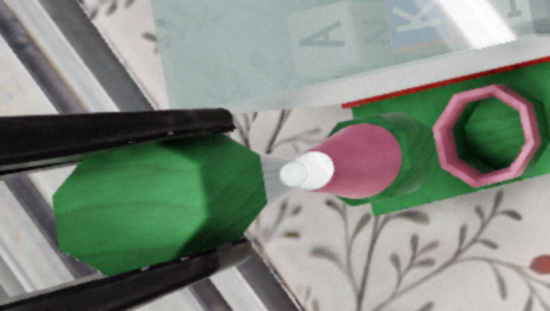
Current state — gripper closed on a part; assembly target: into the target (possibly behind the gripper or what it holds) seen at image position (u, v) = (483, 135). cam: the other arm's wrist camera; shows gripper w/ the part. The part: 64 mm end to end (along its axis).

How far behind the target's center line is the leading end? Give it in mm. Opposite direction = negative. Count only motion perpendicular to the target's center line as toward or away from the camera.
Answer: 2.3

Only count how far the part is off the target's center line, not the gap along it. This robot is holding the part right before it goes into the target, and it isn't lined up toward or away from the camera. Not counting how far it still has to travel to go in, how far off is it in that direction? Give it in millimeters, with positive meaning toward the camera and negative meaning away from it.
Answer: -2.3 mm

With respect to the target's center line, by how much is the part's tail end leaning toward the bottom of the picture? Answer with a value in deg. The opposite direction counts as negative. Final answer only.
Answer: -1

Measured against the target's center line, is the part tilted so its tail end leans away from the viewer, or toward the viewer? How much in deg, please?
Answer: Toward, 8°

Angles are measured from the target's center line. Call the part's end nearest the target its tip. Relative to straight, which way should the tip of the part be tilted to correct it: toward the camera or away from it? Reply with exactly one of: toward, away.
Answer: toward
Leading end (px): (394, 154)
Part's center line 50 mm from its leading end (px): (212, 190)
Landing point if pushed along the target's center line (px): (476, 136)
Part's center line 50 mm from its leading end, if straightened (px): (171, 202)
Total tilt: 8°
